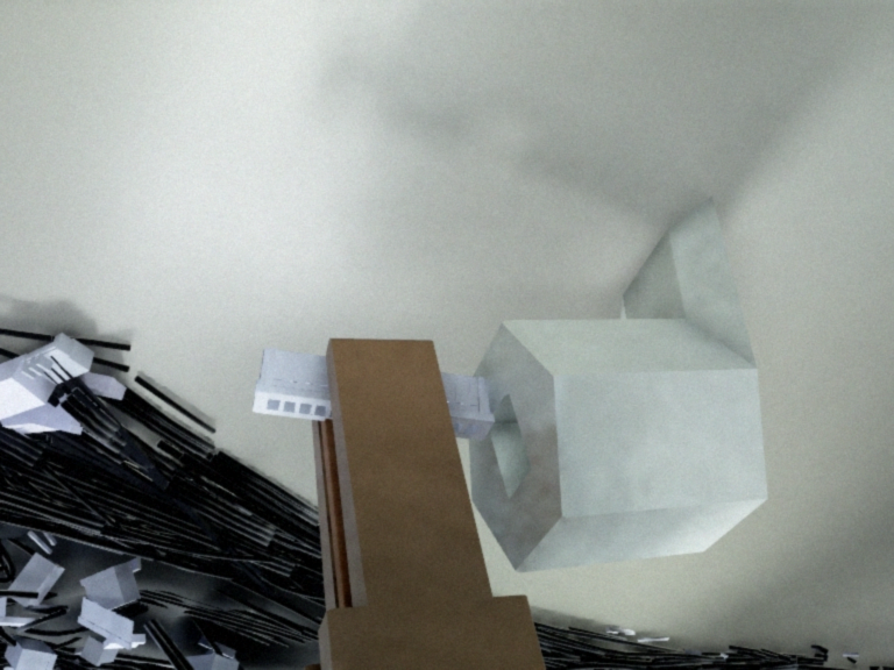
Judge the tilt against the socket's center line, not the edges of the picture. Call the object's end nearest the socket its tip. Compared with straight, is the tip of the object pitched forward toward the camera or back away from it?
The tip is pitched forward toward the camera.

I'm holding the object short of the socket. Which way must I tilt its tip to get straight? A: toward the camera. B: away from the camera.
B

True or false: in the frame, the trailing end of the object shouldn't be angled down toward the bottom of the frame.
False

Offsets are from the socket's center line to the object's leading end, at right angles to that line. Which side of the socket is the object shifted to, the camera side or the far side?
The far side, 4.9 mm.

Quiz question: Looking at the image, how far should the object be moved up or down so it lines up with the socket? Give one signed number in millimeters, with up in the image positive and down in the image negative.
-5.0 mm

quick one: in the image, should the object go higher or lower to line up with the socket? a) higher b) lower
b
